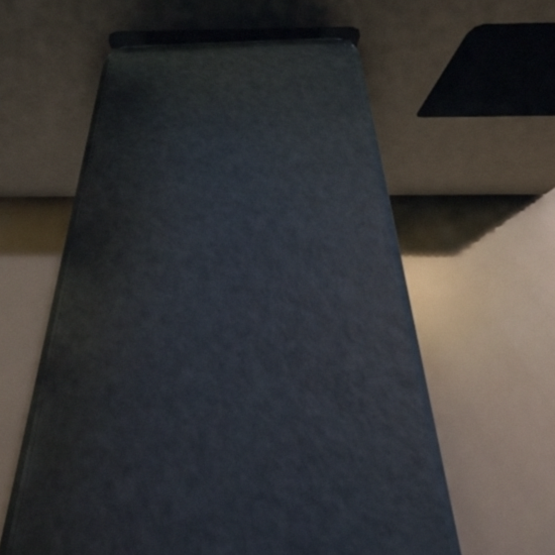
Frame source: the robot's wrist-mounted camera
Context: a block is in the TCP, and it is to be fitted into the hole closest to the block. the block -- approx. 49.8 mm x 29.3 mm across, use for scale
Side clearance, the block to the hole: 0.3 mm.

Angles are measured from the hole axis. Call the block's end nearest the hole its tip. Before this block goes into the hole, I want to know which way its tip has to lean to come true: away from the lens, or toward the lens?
Toward the lens
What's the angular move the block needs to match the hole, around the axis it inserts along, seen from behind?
1.5 degrees clockwise
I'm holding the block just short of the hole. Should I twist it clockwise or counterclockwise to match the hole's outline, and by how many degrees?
Clockwise, 1.5 degrees.
